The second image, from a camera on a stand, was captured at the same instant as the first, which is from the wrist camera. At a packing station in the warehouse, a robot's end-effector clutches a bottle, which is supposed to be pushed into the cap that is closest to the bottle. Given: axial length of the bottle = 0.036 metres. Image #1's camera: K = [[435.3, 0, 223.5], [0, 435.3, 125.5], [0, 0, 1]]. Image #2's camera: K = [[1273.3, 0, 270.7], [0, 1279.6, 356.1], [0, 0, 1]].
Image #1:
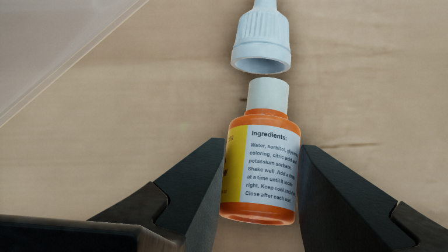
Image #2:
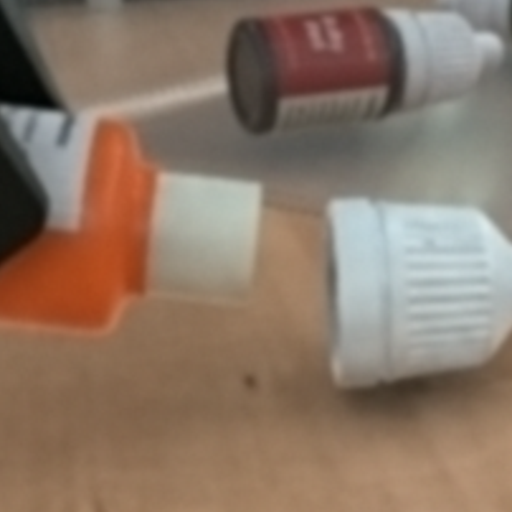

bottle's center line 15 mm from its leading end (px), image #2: (84, 225)
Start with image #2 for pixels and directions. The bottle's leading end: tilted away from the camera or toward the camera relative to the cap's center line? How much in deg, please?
away, 1°
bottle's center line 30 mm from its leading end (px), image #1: (258, 195)
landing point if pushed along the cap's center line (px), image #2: (333, 241)
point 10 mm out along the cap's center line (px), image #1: (257, 100)
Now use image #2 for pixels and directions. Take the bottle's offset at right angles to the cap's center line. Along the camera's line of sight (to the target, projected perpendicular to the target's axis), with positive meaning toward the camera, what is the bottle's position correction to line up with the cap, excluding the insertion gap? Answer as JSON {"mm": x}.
{"mm": -4}
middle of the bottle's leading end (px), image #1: (268, 85)
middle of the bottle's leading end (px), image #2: (253, 245)
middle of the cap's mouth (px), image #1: (260, 66)
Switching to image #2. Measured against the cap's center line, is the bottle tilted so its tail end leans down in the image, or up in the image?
up
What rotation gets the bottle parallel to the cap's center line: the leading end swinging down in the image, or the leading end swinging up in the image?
up
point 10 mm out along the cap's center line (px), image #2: (224, 299)
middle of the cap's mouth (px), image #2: (332, 294)
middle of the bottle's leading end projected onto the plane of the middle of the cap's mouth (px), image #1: (270, 60)
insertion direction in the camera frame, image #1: [0.09, -0.98, 0.15]
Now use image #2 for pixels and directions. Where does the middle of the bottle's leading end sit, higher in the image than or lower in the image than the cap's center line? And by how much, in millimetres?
higher, 5 mm
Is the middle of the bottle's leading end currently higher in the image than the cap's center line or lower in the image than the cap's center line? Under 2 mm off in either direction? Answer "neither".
higher
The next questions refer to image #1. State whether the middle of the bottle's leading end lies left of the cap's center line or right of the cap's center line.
right
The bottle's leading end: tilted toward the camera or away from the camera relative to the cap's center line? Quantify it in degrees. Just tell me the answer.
away, 9°
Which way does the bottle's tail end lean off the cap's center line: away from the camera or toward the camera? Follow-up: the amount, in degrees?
toward, 9°
